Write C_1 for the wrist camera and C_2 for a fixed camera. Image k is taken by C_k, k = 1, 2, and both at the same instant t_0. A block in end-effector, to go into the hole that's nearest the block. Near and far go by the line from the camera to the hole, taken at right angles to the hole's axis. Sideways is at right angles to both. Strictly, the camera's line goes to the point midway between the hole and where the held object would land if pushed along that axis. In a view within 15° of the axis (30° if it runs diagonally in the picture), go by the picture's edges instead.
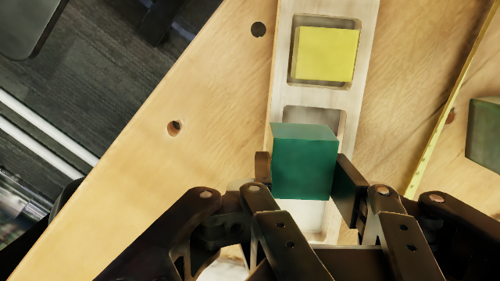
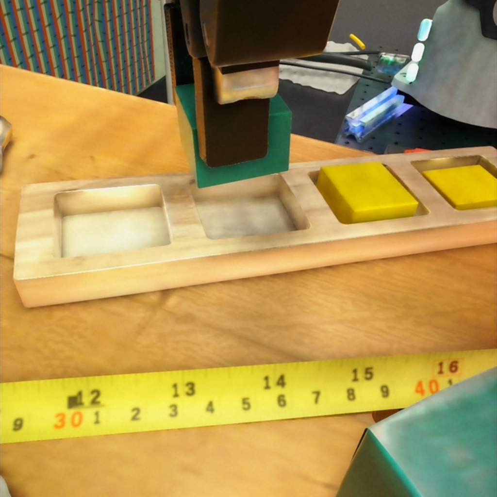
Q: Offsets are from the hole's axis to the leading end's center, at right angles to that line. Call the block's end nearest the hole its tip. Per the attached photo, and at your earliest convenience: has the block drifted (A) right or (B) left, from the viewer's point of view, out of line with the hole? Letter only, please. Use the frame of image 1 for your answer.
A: B
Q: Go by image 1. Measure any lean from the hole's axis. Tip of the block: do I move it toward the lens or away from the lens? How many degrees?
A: Away from the lens, 6°
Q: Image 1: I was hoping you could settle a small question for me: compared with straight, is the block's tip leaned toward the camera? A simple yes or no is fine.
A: Yes
